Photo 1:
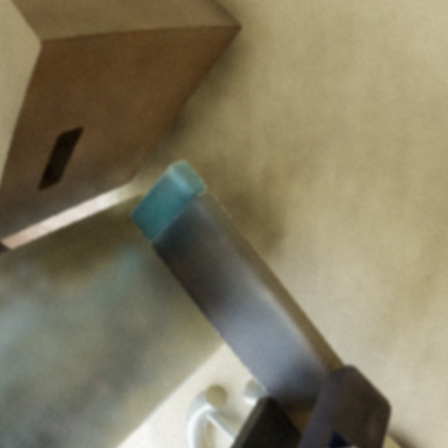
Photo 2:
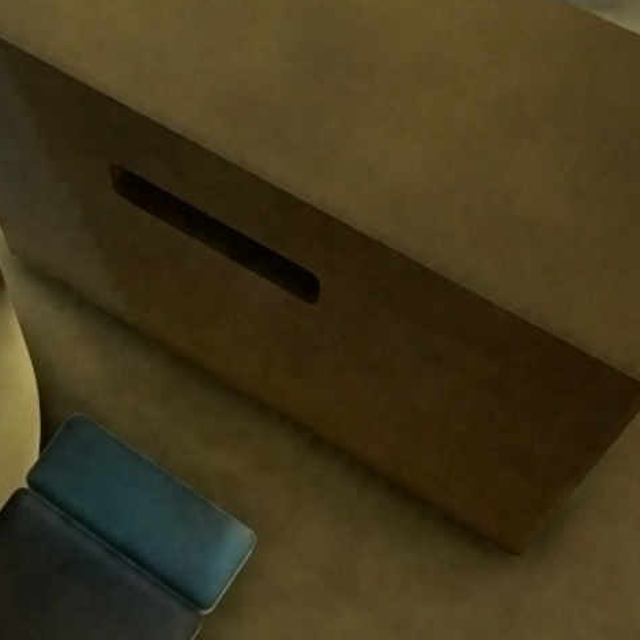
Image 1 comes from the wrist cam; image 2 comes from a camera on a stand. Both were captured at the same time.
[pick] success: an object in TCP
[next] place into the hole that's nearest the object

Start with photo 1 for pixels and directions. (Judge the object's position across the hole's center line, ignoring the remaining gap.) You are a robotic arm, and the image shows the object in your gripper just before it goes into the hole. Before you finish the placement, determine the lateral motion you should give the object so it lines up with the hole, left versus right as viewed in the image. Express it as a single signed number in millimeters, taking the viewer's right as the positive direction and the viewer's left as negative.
-17.7 mm

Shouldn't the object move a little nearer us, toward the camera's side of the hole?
Yes
